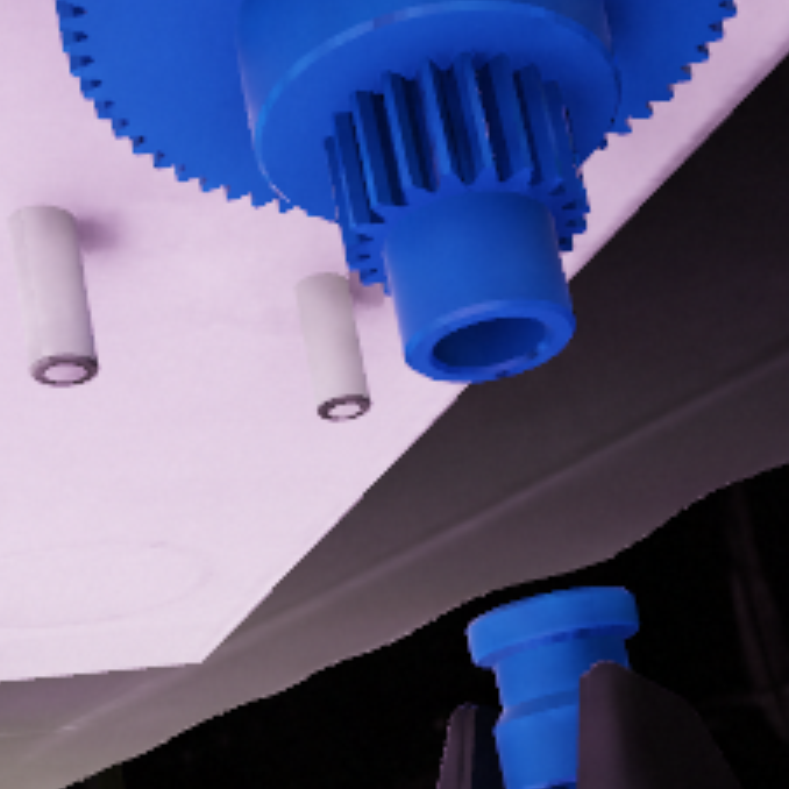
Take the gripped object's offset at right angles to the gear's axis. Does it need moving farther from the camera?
No.
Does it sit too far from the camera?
Yes.
